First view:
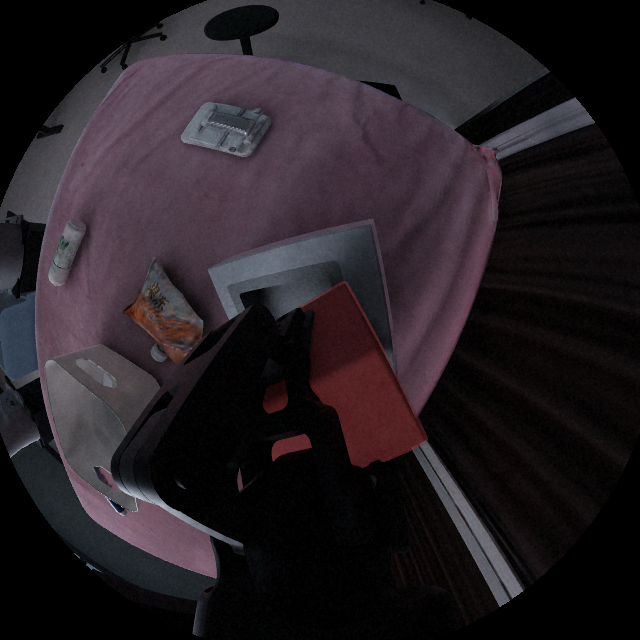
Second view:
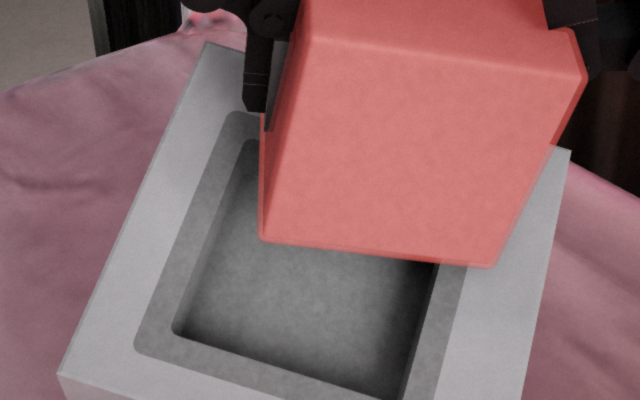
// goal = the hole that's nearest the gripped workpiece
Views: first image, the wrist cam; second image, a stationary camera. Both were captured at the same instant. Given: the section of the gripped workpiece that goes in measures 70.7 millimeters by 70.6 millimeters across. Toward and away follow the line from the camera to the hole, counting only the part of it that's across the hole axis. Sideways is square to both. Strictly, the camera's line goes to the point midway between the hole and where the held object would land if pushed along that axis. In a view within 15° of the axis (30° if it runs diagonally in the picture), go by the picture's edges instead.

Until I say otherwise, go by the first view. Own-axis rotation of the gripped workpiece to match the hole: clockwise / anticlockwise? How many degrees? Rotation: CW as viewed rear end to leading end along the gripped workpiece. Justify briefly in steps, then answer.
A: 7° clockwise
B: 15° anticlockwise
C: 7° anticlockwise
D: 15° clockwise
Across its leading end, its midline runs from (279, 372) to (370, 324)
Matched to the hole, that would run from (272, 362) to (374, 335)
So it's rolled about 15° anticlockwise
Final answer: D
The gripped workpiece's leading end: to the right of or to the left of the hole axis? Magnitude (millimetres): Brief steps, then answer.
Leading end at (323, 349), hole at (294, 329)
Gap along the axis ≈ 18.5 mm
Pushed straight in, it lands at (329, 334)
Its miss has a component of 33.0 px to the right
Scale that way ≈ 1.37 px/mm
Offset = 33.0 / 1.37 = 24.1 mm
Final answer: right, 24.1 mm
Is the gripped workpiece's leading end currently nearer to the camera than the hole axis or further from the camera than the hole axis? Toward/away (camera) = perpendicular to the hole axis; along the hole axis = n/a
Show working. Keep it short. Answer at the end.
The first view: leading end at (323, 349), hole at (294, 329)
The second view: leading end at (371, 174), hole at (319, 263)
Let g be the gap along the axis, d the offset away from the first view's camera, and s the offset to the right in the first view
s ≈ 24.1 mm
In the first view it looks 1.1 mm out along the axis: 0.63 g + 0.78 d - 0.09 s = 1.1
In the second view it looks 30.2 mm out along the axis: 0.43 g - 0.64 d + 0.64 s = 30.2
Solving: g = 18.4 mm, d = -10.7 mm
Final answer: nearer
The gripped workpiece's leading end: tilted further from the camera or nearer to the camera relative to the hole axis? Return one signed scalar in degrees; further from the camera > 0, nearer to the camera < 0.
11
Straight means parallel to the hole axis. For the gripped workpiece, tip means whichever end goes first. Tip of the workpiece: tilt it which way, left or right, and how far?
15° to the right
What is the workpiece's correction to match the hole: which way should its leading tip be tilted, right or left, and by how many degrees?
Right, 15 degrees
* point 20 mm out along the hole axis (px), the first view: (284, 345)
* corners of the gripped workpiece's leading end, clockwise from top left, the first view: (247, 335), (345, 278), (390, 360), (306, 401)
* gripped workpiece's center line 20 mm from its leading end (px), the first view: (325, 369)
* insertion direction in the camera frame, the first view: [0.25, -0.49, 0.83]
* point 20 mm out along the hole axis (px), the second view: (326, 235)
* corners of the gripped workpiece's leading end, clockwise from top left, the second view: (260, 86), (465, 117), (496, 273), (255, 243)
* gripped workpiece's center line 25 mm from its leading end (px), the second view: (391, 111)
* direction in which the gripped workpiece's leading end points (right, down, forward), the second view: [-0.20, 0.70, 0.68]
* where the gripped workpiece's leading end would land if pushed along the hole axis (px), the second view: (363, 202)
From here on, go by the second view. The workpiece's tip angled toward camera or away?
toward
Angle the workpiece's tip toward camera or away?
away
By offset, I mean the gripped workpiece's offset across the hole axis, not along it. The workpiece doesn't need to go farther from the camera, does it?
No, it doesn't.
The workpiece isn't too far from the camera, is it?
Yes, it is.
